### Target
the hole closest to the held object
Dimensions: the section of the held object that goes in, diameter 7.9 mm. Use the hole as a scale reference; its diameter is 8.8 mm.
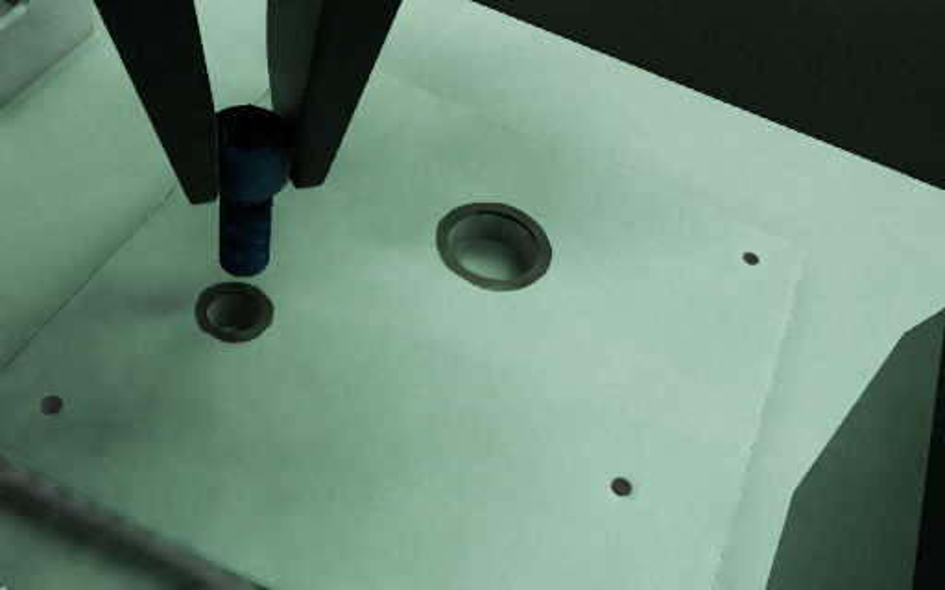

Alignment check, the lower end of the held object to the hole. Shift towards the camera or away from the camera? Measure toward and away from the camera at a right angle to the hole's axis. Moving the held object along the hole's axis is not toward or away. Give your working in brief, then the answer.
Lower end at (244, 260), hole at (234, 311)
Gap along the axis ≈ 8.3 mm
Pushed straight in, it lands at (243, 293)
Its miss has a component of 17.8 px away from the camera
Scale that way ≈ 4.67 px/mm
Offset = 17.8 / 4.67 = 3.8 mm
So: Towards
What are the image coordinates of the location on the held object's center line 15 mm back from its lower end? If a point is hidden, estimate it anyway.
(246, 196)
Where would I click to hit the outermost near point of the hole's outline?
(234, 332)
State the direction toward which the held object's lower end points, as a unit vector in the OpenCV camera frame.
[-0.18, 0.63, 0.76]
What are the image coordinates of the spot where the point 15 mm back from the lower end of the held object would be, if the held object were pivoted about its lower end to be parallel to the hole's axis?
(245, 195)
